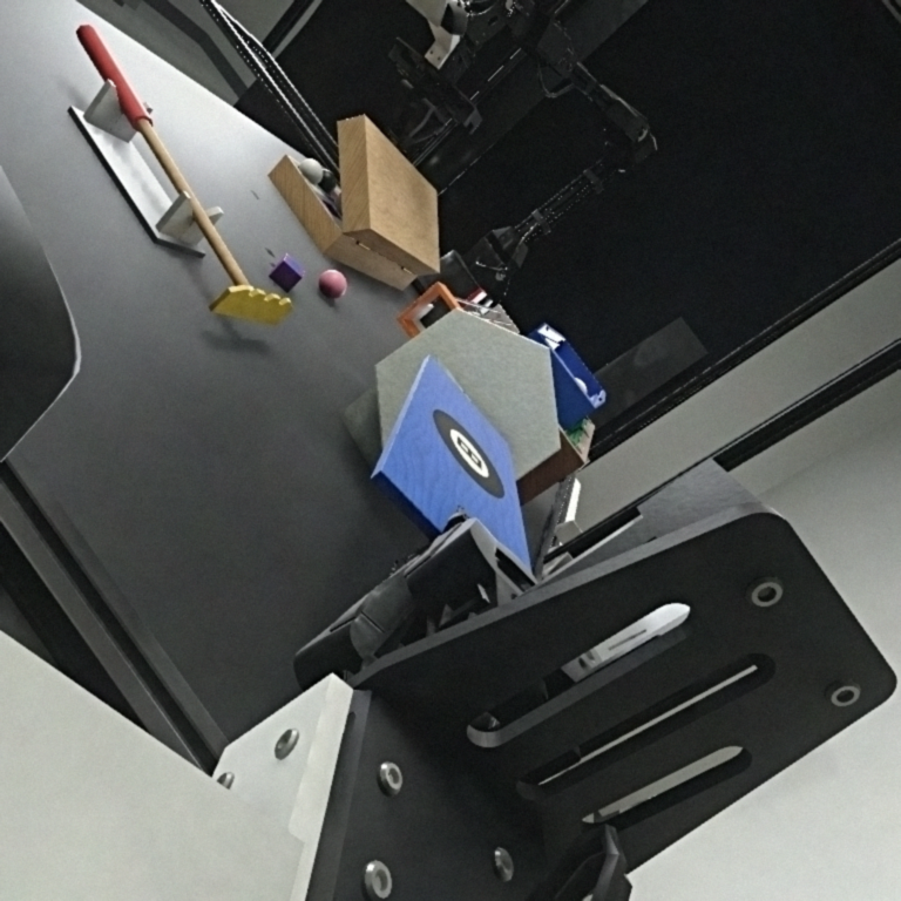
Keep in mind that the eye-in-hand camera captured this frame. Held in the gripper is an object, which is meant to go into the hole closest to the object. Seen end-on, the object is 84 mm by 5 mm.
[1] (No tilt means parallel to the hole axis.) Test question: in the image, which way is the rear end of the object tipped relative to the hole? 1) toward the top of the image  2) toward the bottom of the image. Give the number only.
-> 2

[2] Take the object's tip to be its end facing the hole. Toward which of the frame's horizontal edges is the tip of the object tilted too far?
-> Toward the top edge

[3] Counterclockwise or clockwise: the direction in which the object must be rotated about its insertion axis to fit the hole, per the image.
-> clockwise

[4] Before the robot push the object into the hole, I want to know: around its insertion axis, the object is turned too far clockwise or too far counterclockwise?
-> Too far counterclockwise

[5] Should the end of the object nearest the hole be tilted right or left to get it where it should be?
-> left

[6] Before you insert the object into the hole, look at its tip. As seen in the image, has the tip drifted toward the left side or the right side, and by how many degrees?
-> The right side, 1.7 degrees
